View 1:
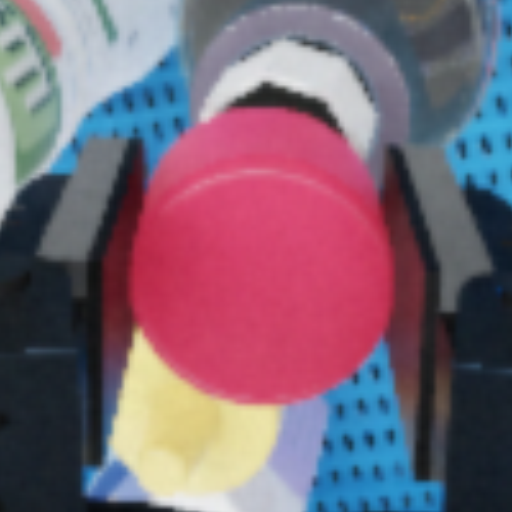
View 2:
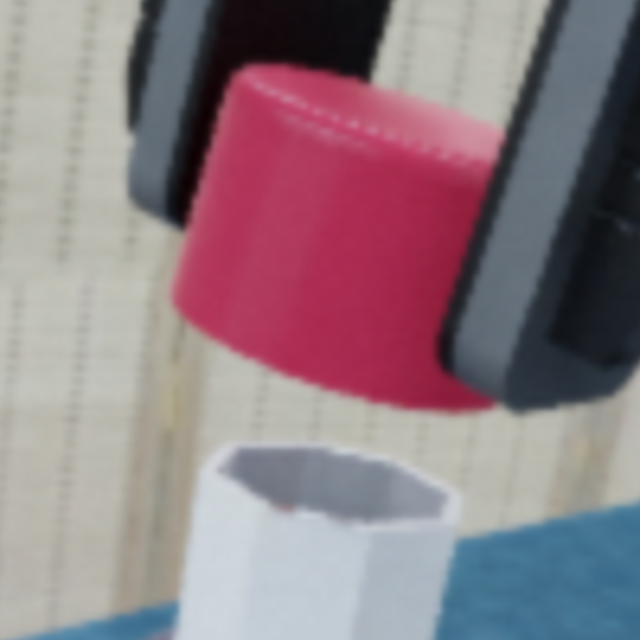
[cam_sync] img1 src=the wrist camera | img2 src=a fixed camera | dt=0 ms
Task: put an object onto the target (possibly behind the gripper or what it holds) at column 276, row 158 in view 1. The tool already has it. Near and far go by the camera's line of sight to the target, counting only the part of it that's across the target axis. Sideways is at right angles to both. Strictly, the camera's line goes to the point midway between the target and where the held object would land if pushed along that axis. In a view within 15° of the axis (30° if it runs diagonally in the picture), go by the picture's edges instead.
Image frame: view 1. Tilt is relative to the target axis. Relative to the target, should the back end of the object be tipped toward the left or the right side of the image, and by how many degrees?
Toward the left side, 8 degrees

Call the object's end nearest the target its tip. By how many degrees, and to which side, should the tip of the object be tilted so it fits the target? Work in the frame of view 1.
8° to the right

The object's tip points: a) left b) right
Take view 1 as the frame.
a

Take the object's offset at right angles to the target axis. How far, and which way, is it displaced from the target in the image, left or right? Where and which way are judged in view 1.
1.5 mm right

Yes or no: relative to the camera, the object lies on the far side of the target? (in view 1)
Yes

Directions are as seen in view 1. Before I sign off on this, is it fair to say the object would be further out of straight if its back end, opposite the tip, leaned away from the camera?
No
